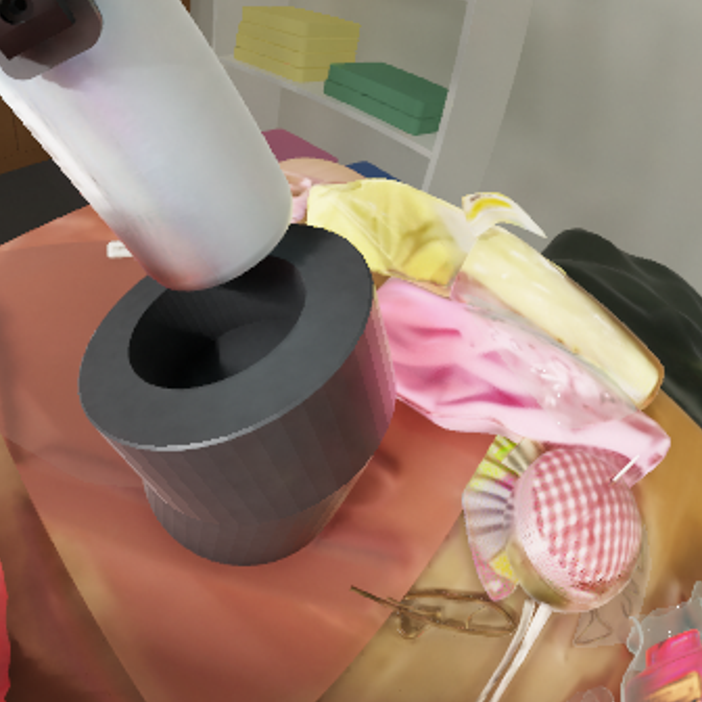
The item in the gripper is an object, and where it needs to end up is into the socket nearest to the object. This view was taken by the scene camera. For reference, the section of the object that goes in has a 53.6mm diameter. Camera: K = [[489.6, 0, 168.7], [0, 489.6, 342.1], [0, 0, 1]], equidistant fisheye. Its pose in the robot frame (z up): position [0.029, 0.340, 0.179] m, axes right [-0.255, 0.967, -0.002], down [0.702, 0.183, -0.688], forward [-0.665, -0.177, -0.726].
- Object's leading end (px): [220, 232]
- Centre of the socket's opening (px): [212, 313]
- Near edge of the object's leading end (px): [247, 275]
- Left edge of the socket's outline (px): [128, 357]
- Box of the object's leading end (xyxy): [152, 180, 295, 294]
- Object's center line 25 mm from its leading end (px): [181, 173]
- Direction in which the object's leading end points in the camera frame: [0.52, 0.56, 0.64]
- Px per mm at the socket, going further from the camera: 1.9
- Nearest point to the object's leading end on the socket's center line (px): [195, 282]
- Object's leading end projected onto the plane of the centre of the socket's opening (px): [235, 262]

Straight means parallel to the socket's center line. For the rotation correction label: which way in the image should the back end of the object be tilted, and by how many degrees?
Right, 6°

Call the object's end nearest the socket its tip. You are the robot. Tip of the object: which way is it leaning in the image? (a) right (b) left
a

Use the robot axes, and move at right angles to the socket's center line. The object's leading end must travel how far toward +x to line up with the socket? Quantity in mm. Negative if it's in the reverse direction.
+25.3

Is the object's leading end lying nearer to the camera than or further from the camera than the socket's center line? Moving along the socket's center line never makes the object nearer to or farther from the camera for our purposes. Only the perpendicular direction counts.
Further

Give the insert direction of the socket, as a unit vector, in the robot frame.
[0.00, 0.46, -0.89]

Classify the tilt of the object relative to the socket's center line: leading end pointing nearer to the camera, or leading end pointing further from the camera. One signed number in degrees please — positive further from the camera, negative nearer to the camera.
+8

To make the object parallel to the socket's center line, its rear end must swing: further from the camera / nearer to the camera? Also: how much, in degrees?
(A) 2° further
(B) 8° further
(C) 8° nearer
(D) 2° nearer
B

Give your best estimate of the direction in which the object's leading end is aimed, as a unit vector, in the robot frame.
[-0.16, 0.49, -0.86]
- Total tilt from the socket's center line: 10°
